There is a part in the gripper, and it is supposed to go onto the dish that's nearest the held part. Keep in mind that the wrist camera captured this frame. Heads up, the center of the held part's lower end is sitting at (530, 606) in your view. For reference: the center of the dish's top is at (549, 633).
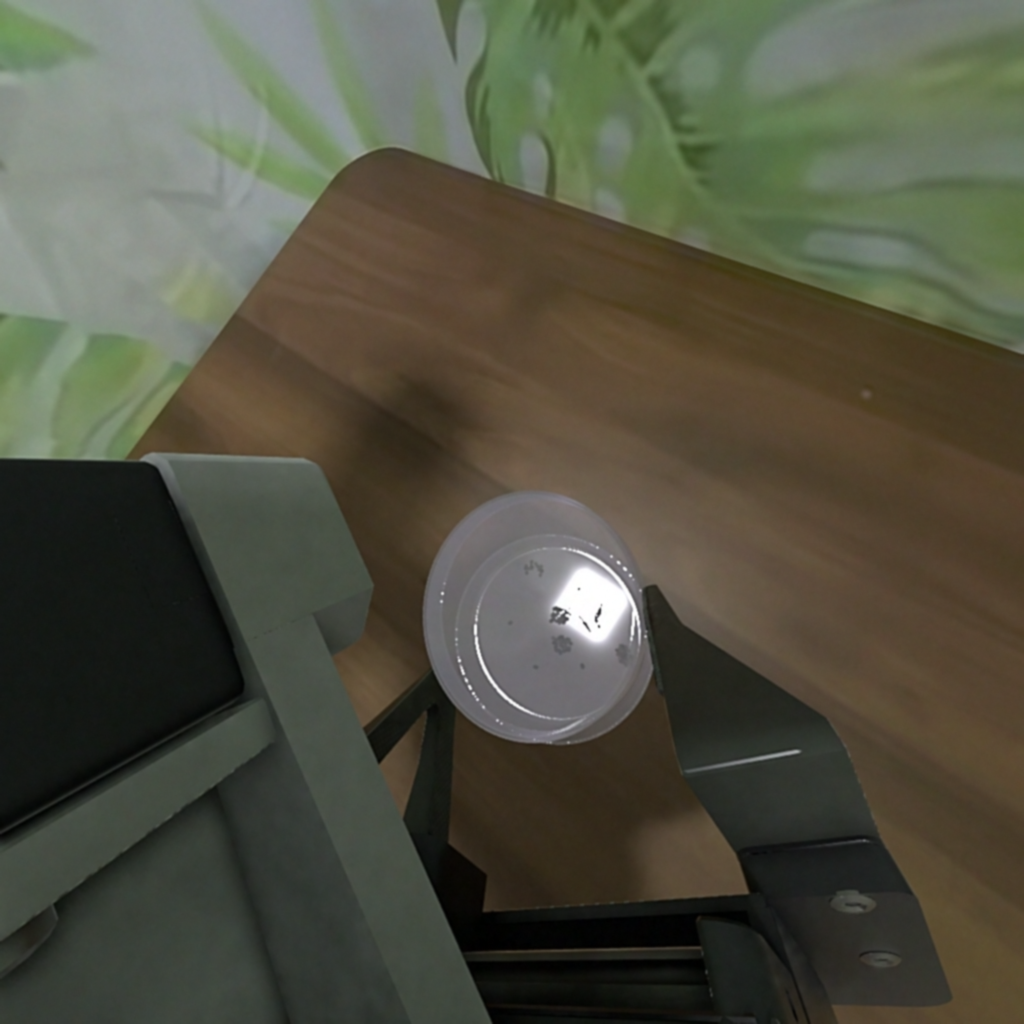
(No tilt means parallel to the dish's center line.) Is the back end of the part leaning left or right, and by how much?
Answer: Left, 16°

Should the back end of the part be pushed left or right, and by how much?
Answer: Right, 16°

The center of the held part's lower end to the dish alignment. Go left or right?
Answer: right

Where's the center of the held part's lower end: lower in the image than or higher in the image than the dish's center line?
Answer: higher

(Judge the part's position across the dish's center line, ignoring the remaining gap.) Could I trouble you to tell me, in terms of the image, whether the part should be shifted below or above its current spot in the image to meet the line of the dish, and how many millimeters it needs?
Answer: Below, 12 mm

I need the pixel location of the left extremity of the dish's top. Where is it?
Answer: (454, 631)

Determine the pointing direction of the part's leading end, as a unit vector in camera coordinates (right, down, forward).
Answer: [0.47, 0.23, 0.85]

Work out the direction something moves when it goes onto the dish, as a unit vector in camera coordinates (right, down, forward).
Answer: [0.21, 0.21, 0.95]

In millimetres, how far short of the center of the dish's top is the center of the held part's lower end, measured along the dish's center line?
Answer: Hard to tell when looking along the axis: about 10 to 28 mm. A look from the side would settle it.

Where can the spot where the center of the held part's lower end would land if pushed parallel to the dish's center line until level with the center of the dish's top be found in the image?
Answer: (536, 605)

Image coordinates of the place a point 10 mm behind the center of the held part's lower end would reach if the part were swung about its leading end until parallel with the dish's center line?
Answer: (525, 607)
